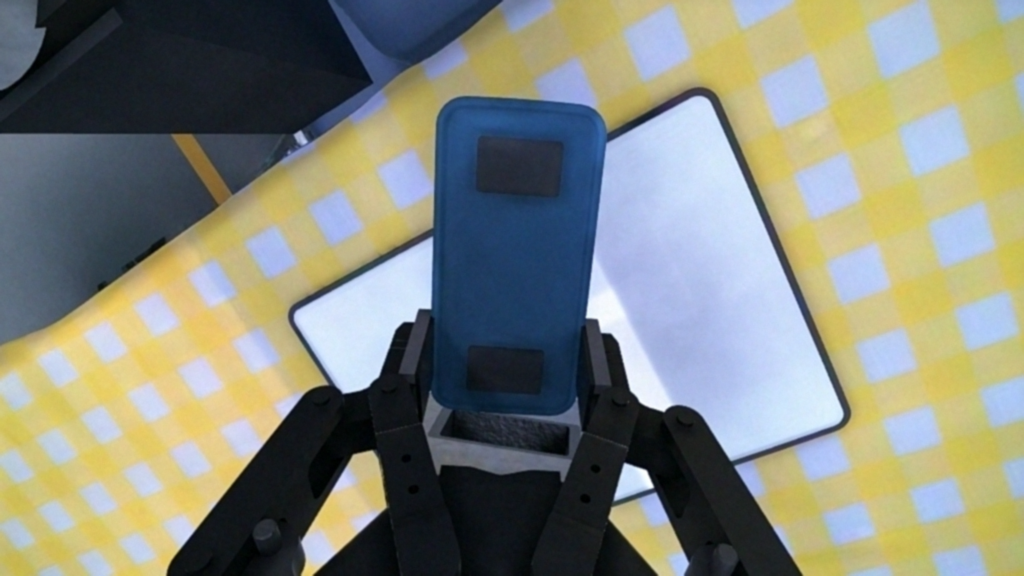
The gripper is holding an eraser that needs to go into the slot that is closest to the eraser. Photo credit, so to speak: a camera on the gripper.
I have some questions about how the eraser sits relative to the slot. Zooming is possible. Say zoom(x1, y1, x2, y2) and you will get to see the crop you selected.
zoom(260, 6, 830, 576)
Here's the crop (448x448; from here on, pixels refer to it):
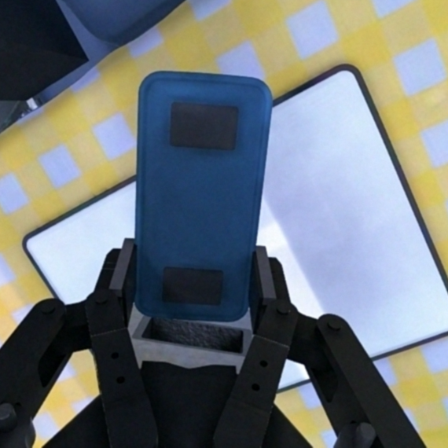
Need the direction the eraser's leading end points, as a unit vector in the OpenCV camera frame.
[-0.07, 0.96, 0.28]
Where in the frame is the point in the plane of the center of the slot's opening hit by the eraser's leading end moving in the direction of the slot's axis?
(186, 352)
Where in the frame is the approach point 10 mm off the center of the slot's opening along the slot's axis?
(195, 318)
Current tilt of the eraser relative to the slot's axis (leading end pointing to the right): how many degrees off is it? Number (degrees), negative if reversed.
+1
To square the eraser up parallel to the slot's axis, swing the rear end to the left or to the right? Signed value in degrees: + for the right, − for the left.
+1
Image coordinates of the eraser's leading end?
(190, 310)
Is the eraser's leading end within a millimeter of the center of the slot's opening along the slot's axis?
No
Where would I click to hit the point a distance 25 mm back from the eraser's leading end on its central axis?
(193, 264)
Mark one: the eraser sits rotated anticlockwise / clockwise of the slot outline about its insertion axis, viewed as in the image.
anticlockwise
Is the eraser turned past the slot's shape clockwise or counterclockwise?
counterclockwise
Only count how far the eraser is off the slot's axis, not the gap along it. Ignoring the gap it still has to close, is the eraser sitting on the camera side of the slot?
Yes
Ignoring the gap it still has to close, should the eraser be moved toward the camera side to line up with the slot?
No
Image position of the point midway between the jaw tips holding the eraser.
(194, 260)
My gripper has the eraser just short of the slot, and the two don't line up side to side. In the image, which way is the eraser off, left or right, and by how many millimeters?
Left, 3.2 mm
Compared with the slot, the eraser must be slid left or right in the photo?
Right
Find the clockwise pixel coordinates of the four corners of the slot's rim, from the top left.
(151, 316), (244, 330), (242, 354), (140, 337)
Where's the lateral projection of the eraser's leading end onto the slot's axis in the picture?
(197, 294)
